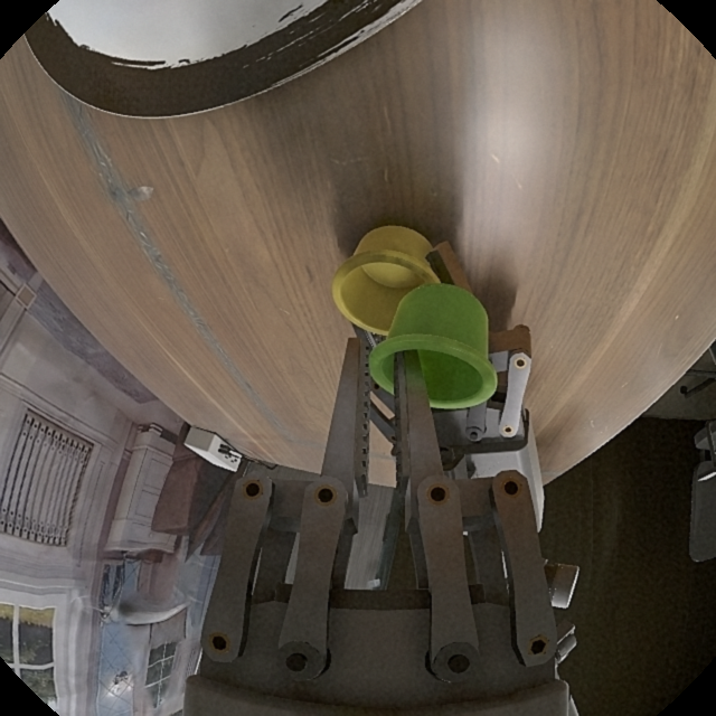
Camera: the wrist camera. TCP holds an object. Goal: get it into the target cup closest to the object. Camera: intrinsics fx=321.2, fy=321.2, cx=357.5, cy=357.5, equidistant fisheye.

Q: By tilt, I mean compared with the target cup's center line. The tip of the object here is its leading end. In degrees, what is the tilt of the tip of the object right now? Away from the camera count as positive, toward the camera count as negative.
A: -4°
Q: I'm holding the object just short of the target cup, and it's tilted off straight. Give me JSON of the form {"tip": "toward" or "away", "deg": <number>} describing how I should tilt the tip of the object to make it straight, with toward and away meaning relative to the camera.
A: {"tip": "away", "deg": 4}
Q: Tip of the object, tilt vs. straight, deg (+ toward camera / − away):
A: 4°
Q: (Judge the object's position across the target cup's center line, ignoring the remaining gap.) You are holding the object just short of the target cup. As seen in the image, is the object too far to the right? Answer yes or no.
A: Yes
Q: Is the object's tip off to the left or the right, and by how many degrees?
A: The right, 5°
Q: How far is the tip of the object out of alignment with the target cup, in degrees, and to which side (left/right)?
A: 5 degrees, right
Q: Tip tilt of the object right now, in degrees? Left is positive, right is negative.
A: -5°
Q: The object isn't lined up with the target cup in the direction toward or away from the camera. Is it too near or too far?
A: Too near
